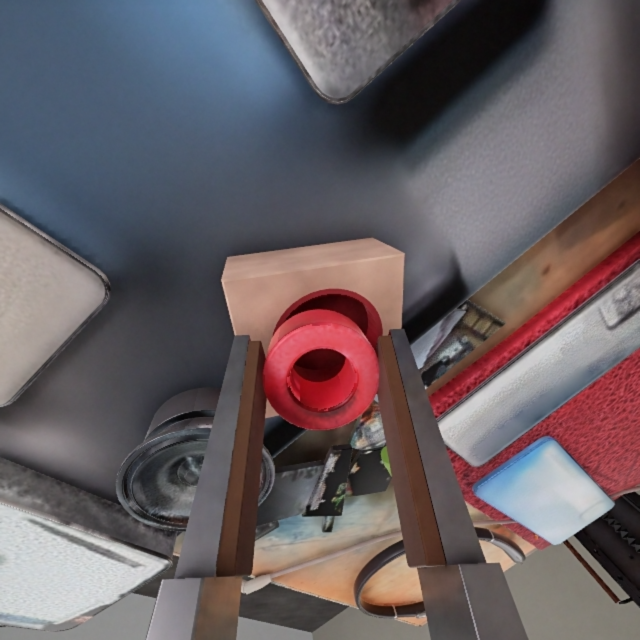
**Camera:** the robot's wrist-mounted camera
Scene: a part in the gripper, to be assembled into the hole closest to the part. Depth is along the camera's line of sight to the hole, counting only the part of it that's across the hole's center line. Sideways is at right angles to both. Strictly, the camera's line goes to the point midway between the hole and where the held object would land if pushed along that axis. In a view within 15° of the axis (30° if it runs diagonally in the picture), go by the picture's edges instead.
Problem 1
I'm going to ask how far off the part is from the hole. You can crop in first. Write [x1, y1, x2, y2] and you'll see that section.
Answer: [200, 210, 410, 420]
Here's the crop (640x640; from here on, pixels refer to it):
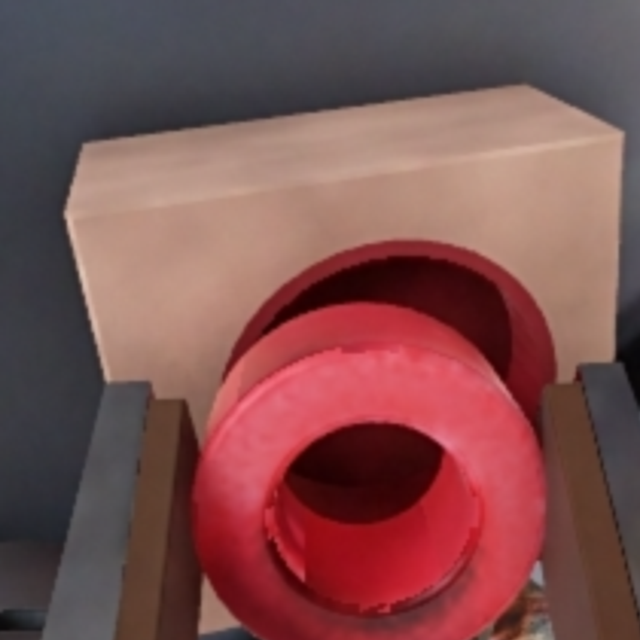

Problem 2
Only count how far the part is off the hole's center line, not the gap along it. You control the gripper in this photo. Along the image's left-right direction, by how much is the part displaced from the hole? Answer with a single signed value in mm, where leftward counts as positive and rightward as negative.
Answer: +5.0 mm

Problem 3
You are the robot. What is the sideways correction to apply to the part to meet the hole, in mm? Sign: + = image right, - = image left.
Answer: +5.0 mm

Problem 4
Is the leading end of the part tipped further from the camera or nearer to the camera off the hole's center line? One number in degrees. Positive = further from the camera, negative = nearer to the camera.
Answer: 12

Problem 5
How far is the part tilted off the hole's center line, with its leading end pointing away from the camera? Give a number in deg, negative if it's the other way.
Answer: 12

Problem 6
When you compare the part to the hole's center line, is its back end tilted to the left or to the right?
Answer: left

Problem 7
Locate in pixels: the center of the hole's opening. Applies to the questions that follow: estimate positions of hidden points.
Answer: (393, 403)

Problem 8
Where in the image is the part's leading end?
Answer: (361, 448)

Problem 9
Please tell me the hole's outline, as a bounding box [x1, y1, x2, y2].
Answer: [235, 256, 541, 532]

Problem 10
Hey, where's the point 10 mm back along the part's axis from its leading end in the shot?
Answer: (368, 491)

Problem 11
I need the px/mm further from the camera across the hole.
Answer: 7.7

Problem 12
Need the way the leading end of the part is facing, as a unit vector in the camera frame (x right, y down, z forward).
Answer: [-0.07, -0.27, 0.96]

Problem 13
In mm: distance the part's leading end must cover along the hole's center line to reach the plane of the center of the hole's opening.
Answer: 7.0 mm

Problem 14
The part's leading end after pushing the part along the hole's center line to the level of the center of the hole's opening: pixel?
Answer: (347, 414)

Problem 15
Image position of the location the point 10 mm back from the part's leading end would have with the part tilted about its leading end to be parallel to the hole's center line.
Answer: (383, 507)

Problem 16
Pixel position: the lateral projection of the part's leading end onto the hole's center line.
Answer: (409, 437)

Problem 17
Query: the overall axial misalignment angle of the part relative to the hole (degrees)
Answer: 13

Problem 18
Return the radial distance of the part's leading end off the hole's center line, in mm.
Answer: 5.1
